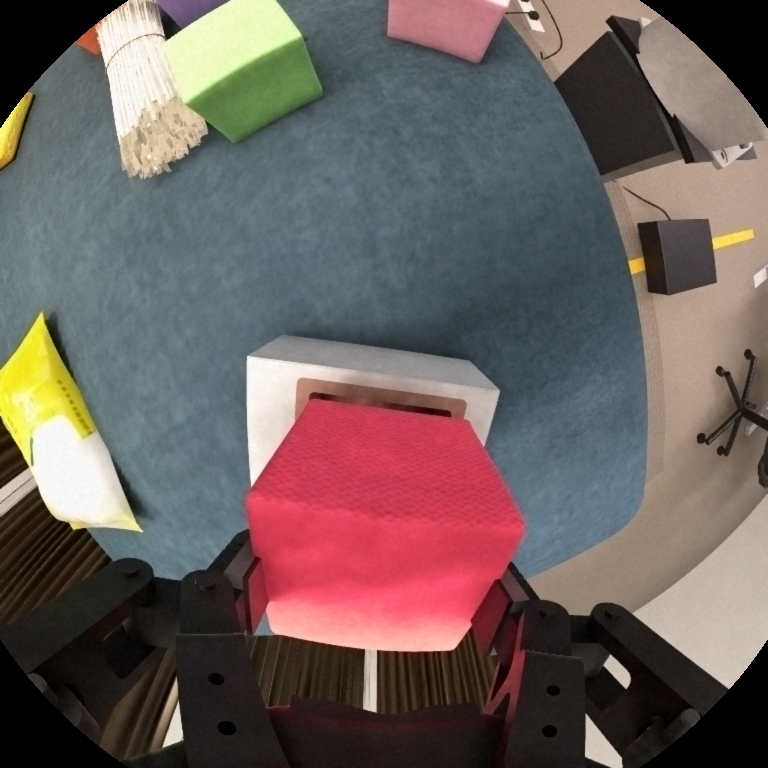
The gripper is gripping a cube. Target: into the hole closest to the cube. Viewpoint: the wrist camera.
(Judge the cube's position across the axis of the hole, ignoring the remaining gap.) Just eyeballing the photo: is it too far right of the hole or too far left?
It's too far right.
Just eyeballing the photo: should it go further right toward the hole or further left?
It should go further left.
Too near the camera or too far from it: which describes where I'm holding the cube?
Too near the camera.
